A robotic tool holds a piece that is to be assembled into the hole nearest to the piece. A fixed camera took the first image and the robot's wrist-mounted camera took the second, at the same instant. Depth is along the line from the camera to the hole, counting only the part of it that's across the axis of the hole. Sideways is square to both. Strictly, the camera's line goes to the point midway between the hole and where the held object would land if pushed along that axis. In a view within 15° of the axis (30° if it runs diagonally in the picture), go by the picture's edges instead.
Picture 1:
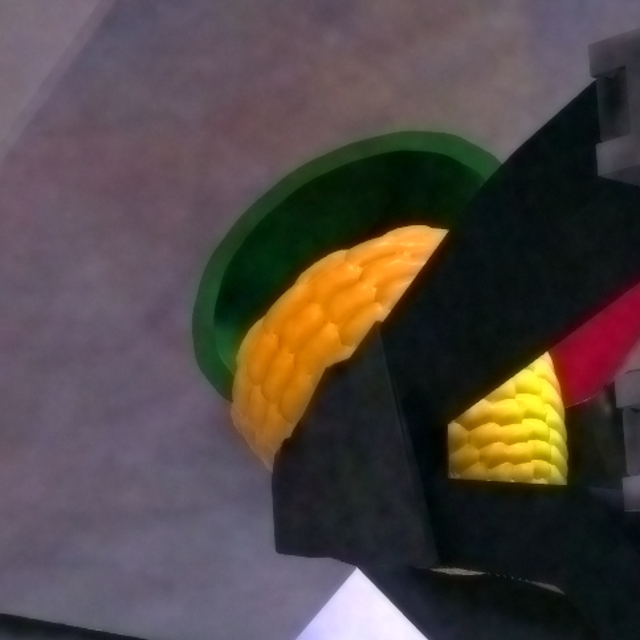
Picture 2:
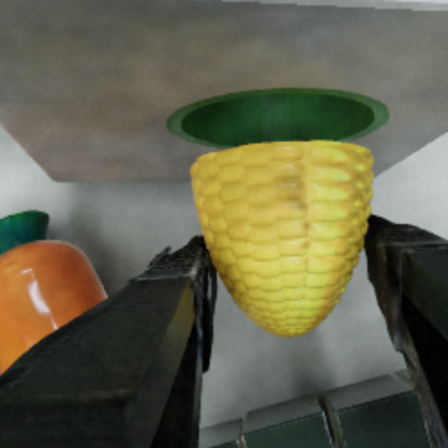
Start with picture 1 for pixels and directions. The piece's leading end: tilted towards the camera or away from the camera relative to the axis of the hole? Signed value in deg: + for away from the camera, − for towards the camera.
-1
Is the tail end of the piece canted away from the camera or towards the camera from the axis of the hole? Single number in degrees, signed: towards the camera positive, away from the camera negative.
-1
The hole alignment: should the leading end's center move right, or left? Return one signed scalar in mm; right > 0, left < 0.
4
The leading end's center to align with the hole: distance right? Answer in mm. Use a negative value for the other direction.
4
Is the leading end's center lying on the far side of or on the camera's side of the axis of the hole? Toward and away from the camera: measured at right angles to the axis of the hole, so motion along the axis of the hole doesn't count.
far side
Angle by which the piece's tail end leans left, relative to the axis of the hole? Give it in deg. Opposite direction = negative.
-1
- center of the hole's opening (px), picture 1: (359, 278)
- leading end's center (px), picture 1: (369, 346)
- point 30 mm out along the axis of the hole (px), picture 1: (474, 427)
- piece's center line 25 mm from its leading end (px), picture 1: (467, 473)
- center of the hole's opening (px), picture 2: (277, 124)
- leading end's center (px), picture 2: (281, 162)
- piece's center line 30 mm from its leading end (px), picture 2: (288, 298)
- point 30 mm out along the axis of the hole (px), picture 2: (282, 262)
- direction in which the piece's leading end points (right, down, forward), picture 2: [-0.05, -0.98, 0.17]
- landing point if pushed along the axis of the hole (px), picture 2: (280, 131)
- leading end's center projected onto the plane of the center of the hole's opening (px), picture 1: (343, 311)
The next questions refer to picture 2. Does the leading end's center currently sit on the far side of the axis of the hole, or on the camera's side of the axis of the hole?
far side
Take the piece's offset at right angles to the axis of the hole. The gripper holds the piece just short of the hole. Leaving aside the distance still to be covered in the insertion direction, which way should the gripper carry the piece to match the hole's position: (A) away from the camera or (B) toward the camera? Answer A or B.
B
